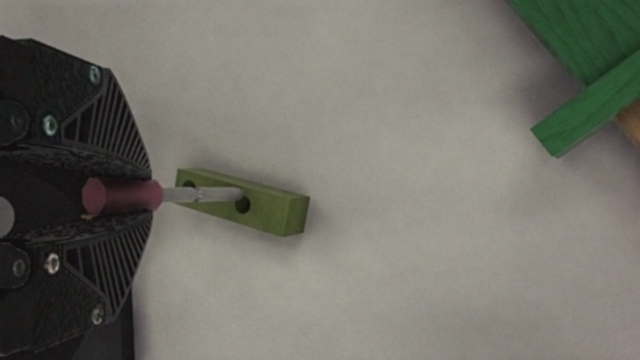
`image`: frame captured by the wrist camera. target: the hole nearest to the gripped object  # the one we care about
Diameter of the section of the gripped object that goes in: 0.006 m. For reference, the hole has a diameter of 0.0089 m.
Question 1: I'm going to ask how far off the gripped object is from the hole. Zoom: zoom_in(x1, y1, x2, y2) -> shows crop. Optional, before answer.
zoom_in(170, 140, 270, 240)
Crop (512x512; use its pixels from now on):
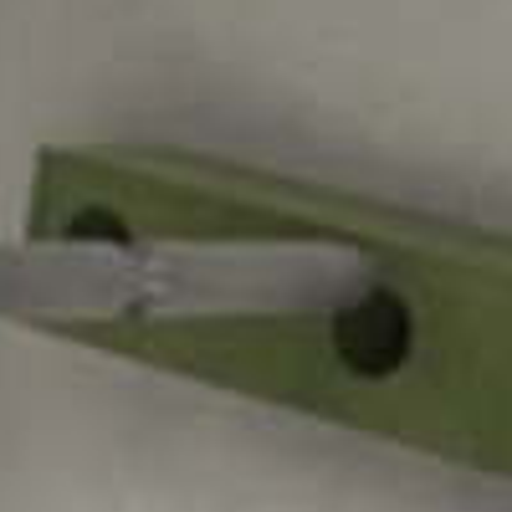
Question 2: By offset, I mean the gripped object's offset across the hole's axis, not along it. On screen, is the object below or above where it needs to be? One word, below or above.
above
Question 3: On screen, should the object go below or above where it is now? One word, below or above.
below
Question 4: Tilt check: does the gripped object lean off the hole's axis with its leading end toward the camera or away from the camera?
Toward
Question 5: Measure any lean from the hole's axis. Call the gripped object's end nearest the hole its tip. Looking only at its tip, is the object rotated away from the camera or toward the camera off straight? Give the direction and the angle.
Toward the camera, 3°
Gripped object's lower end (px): (368,276)
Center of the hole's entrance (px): (371,331)
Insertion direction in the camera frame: [0.45, -0.02, 0.89]
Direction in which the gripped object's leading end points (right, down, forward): [0.49, 0.01, 0.87]
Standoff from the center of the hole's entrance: 0.5 mm
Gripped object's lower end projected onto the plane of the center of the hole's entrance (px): (371,276)
